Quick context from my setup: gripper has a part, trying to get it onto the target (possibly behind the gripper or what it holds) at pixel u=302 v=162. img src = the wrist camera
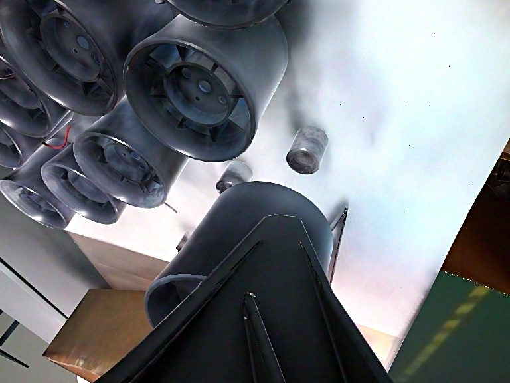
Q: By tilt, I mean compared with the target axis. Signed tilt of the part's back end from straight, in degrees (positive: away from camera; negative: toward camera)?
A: -11°
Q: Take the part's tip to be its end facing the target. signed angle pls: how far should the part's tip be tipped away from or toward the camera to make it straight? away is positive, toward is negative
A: -11°
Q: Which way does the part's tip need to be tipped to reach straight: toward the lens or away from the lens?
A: Toward the lens, by 11°.
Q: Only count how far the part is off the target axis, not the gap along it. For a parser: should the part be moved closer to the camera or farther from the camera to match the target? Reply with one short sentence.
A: It should be moved farther from the camera.
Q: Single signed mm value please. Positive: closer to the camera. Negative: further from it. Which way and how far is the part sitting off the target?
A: 5
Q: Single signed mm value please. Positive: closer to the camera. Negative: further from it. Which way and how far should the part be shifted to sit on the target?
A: -5
